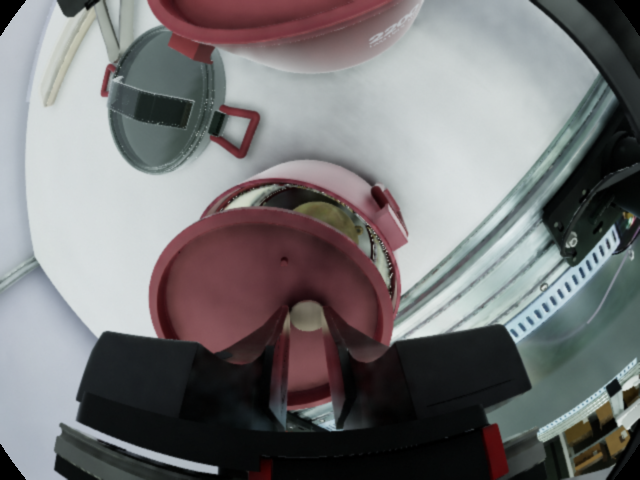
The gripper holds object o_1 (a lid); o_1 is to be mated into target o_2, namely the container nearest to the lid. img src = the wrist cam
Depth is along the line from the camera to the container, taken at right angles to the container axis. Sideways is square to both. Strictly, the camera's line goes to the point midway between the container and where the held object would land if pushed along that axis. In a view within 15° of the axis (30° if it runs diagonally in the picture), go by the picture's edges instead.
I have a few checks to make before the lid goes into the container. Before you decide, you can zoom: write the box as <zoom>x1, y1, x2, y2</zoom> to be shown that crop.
<zoom>110, 80, 460, 430</zoom>
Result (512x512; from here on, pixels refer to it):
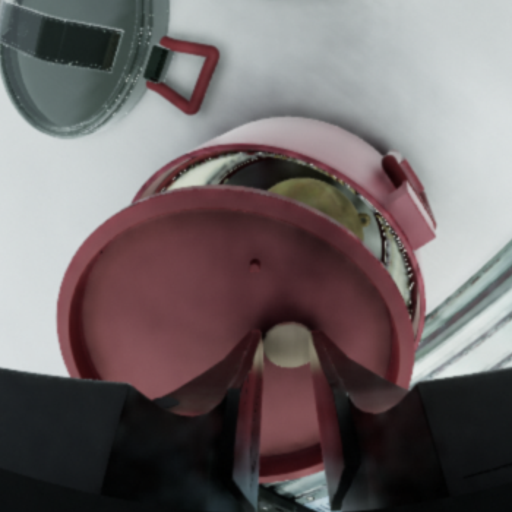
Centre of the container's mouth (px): (255, 310)
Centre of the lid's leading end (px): (230, 354)
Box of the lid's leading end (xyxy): [86, 199, 389, 453]
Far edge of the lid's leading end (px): (188, 441)
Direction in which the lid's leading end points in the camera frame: [-0.04, -0.32, 0.95]
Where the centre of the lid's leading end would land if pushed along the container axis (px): (245, 327)
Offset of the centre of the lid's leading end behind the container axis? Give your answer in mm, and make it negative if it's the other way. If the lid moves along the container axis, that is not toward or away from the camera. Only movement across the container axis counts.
12.3
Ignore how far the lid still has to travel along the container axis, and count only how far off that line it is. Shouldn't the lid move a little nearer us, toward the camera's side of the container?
Yes
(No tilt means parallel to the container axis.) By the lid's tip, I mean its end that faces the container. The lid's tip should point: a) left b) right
b
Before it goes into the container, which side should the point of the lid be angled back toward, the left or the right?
It should be angled back toward the right.
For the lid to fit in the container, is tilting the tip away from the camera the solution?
No
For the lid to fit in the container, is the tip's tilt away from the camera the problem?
Yes
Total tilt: 15.4°
